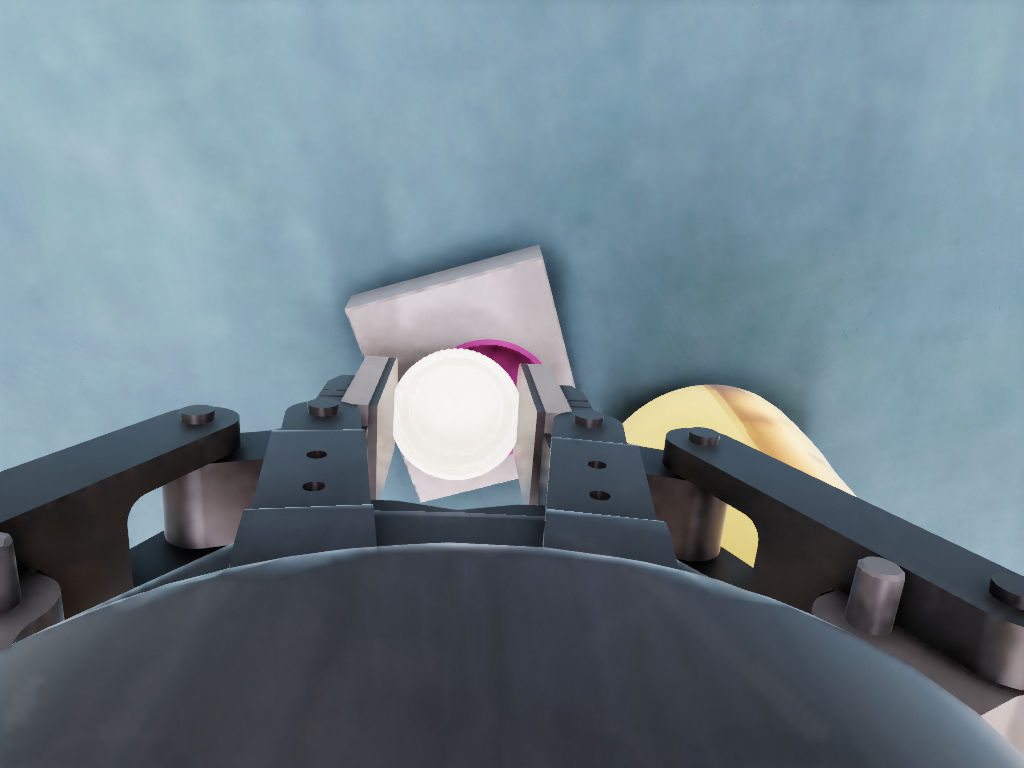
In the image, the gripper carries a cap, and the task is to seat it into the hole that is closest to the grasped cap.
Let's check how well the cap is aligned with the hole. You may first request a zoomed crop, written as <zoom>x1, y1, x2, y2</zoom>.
<zoom>280, 180, 610, 510</zoom>
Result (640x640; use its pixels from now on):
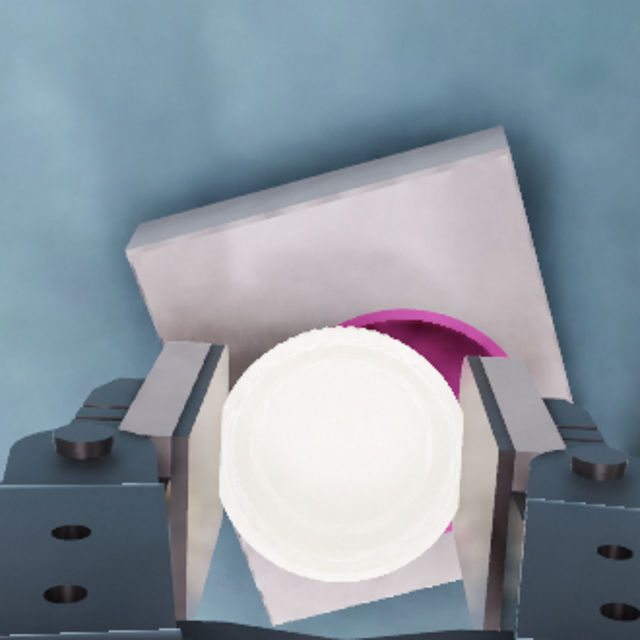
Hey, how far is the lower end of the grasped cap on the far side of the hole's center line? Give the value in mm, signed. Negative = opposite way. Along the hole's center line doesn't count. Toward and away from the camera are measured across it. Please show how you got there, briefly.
Leading end at (342,442), hole at (403,429)
Gap along the axis ≈ 7.2 mm
Pushed straight in, it lands at (343,416)
Its miss has a component of 11.7 px towards the camera
Scale that way ≈ 6.91 px/mm
Offset = 11.7 / 6.91 = 1.7 mm
Answer: -1.7
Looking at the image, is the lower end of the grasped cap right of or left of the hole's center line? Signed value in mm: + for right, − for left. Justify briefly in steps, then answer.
Leading end at (342,442), hole at (403,429)
Gap along the axis ≈ 7.2 mm
Pushed straight in, it lands at (343,416)
Its miss has a component of 59.8 px left
Scale that way ≈ 7.75 px/mm
Offset = 59.8 / 7.75 = 7.7 mm
Answer: -7.7
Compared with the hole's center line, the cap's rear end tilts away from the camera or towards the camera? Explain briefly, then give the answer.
Leading end at (342,442)
10 mm back along its center line: (342,456)
If it were straight, that would be at (339,482)
The difference has a component of 24.1 px towards the camera
At about 7.51 px/mm, that's 24.1 / 7.51 = 3.2 mm
Its rear end leans asin(3.2 / 10) = 19° that way, so its leading end points away from the camera
Answer: Towards
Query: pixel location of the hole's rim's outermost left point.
(284,427)
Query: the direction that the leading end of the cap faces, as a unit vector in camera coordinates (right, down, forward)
[-0.08, -0.12, 0.99]
